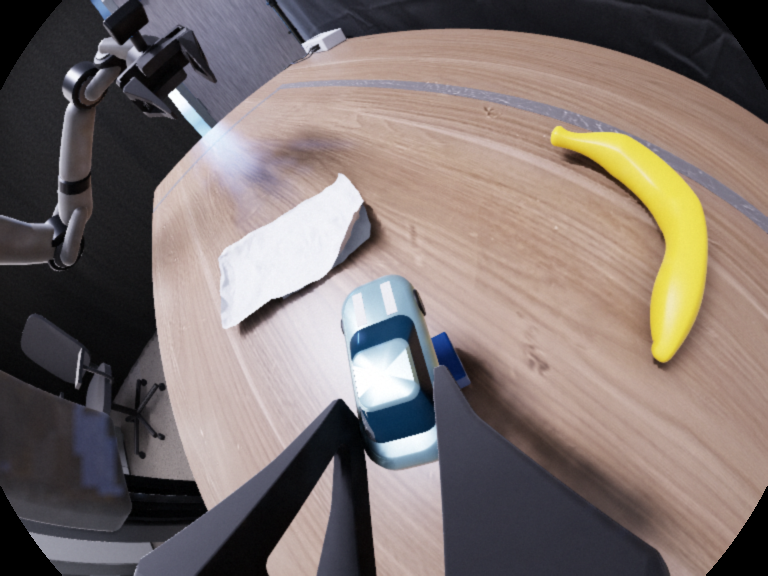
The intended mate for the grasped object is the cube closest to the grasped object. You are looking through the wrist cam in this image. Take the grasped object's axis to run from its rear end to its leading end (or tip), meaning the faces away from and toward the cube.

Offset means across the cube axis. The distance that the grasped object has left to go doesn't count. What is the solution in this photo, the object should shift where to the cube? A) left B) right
B
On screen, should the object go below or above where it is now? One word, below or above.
above
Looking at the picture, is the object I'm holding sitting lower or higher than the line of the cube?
lower
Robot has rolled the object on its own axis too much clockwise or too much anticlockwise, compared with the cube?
clockwise
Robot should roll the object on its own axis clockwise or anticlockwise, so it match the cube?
anticlockwise
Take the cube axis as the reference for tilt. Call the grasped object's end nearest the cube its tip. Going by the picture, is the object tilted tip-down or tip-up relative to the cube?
tip-down
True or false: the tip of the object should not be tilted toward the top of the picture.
False
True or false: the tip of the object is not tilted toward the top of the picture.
True
